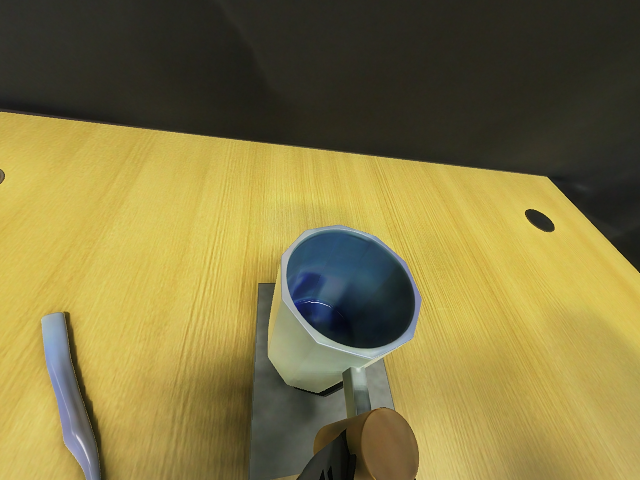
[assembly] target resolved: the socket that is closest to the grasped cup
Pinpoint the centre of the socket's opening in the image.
(320, 341)

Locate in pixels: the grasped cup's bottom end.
(312, 338)

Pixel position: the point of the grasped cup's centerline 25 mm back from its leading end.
(319, 328)

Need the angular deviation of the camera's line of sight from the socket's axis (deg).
15

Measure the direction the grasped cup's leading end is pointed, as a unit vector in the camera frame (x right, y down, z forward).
[-0.24, 0.65, 0.72]

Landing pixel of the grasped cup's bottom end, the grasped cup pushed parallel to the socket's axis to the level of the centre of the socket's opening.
(310, 341)

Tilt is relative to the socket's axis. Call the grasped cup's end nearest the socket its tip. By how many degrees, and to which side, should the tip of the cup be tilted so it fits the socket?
3° to the right

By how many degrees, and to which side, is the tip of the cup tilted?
3° to the left

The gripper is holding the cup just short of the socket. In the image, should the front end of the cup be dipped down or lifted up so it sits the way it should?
up

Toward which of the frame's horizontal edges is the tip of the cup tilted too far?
Toward the bottom edge

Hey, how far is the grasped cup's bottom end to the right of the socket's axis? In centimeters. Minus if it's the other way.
-0.98

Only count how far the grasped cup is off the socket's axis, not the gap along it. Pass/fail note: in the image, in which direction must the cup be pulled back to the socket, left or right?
Right
